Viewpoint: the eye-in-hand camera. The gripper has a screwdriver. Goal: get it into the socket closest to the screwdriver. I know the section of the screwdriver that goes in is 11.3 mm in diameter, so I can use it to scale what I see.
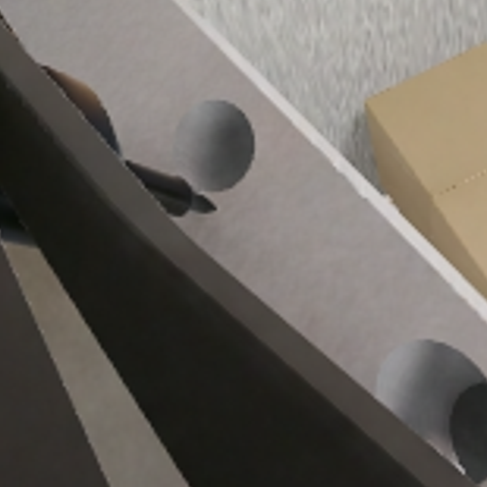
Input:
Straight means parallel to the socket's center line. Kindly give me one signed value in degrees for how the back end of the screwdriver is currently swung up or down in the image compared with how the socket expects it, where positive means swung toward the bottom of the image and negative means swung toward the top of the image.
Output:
+5°

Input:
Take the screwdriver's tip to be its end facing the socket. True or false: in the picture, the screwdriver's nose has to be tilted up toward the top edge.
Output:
False

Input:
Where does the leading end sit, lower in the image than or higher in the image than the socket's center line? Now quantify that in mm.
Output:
10 mm lower

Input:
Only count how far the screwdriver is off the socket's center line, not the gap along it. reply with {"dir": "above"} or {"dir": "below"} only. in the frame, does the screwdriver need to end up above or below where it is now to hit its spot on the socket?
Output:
{"dir": "above"}

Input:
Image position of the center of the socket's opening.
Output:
(212, 144)

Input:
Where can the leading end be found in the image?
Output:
(214, 208)

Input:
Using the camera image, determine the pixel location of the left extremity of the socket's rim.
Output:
(172, 154)

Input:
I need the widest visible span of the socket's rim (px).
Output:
94

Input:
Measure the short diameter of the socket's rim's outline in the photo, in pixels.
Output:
82

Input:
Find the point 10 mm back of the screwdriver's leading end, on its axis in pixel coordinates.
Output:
(177, 196)

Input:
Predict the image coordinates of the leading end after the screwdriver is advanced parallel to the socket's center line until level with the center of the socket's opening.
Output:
(225, 215)
